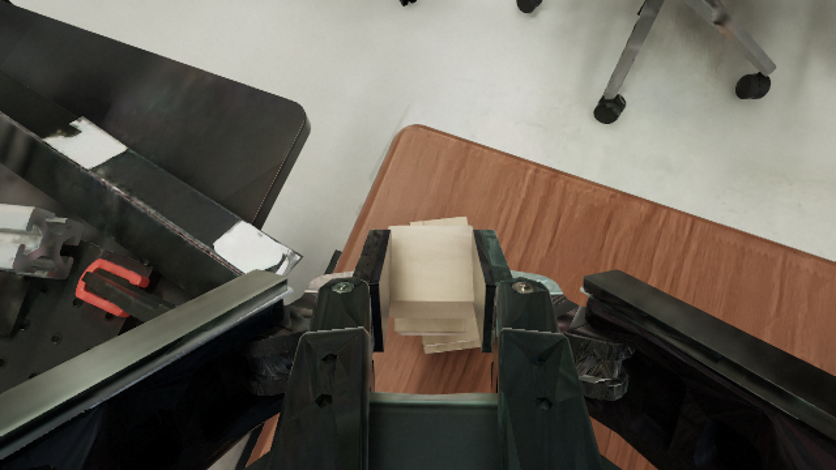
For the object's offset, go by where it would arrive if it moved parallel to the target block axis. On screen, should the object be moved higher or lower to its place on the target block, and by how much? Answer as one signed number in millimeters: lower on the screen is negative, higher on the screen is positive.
-1.7 mm

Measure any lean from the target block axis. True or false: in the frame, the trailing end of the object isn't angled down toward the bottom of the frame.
True

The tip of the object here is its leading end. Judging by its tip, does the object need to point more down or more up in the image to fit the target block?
up
